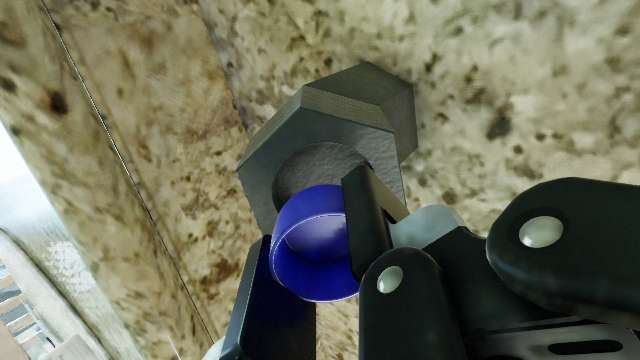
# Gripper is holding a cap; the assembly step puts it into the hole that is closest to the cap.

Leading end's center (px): (325, 223)
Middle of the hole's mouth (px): (324, 192)
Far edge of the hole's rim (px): (326, 236)
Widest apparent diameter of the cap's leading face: 97 px
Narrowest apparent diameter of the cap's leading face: 78 px
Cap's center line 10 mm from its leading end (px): (328, 248)
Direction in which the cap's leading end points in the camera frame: [-0.07, -0.51, 0.85]

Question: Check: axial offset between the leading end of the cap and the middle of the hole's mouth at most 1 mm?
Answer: No
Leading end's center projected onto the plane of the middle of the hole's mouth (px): (323, 193)
